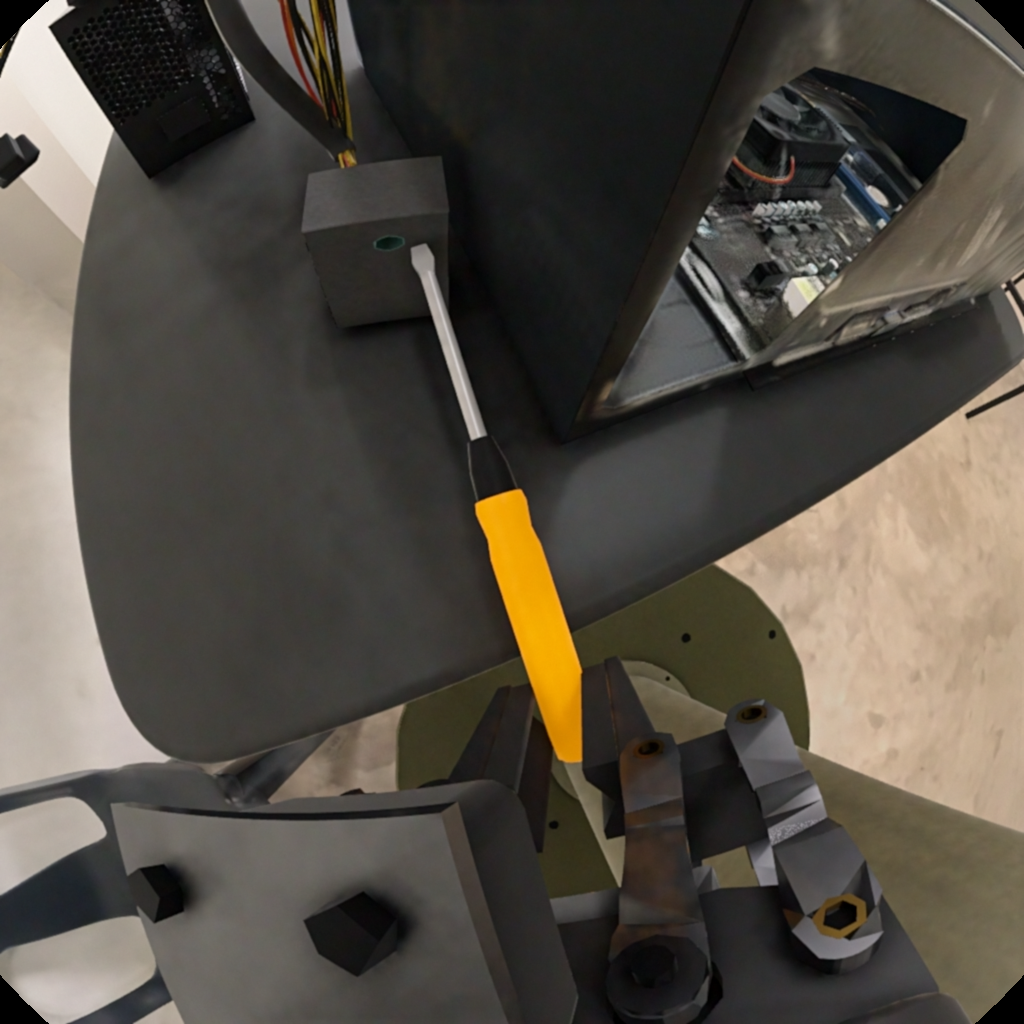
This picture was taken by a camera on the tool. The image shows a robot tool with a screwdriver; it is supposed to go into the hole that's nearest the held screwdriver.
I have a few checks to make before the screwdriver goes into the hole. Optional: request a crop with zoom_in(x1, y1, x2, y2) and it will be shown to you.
zoom_in(360, 180, 500, 320)
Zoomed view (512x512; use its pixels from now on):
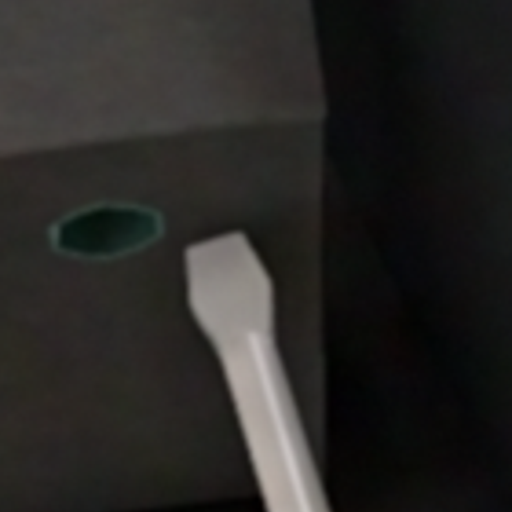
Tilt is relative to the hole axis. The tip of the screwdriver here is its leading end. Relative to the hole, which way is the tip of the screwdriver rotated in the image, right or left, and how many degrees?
Left, 9 degrees
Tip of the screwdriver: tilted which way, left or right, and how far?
9° to the left
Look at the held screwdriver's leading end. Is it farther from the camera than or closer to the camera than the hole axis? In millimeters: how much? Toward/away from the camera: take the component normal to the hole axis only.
farther, 0.8 mm
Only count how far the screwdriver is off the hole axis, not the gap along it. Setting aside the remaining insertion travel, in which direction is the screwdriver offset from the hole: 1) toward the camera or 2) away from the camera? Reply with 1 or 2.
2
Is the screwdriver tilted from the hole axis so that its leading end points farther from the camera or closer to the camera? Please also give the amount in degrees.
closer, 6 degrees
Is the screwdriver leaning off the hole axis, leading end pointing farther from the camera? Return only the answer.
no
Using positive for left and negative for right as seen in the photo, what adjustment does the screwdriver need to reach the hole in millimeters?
+10.1 mm
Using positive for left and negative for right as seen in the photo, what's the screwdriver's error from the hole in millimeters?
-10.1 mm
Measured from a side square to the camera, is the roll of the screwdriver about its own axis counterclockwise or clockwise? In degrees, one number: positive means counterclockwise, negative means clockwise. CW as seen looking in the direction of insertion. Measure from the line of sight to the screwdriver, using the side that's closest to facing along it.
-1
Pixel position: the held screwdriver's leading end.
[214, 242]
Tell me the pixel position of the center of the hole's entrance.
[106, 231]
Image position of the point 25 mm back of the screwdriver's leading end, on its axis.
[280, 453]
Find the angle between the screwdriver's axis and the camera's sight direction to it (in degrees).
54 degrees
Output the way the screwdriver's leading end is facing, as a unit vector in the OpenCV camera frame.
[-0.31, -0.95, 0.04]
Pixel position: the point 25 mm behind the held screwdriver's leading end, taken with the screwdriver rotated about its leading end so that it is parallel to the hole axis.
[234, 445]
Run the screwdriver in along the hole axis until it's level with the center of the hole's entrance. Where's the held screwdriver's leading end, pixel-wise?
[212, 225]
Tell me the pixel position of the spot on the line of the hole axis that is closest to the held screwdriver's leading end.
[106, 248]
